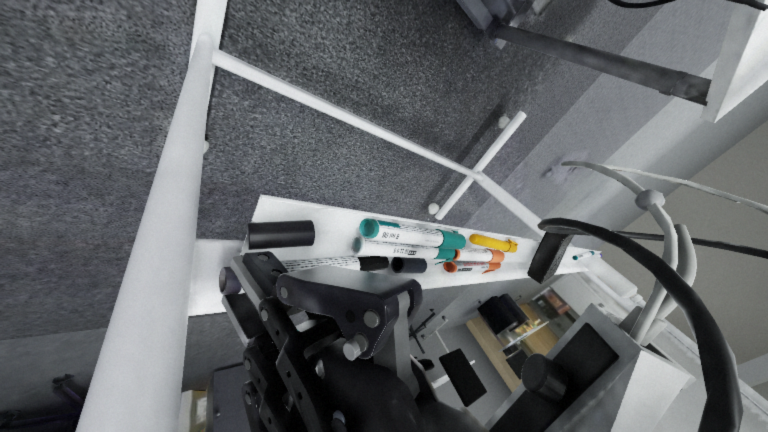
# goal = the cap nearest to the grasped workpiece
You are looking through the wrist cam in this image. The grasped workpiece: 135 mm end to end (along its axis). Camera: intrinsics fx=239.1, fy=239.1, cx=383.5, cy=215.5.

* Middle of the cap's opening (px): (397, 263)
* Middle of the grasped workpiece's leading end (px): (383, 262)
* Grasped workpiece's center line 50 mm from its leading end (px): (342, 266)
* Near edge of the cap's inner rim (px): (403, 264)
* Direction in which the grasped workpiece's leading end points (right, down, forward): [0.68, 0.07, 0.73]
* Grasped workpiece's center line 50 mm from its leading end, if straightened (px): (341, 259)
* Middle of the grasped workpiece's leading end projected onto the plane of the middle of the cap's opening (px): (401, 263)
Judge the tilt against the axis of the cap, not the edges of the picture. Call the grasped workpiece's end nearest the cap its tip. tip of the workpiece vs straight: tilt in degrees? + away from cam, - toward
+3°
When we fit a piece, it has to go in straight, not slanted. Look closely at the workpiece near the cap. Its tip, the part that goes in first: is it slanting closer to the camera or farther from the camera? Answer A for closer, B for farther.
B
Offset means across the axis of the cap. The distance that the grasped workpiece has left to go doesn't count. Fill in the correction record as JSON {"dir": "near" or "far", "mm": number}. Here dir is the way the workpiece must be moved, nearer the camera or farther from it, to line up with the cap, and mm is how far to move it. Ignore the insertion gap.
{"dir": "far", "mm": 5}
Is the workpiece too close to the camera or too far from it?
Too close
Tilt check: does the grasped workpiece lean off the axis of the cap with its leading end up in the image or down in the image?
Up
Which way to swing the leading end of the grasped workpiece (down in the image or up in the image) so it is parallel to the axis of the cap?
Down
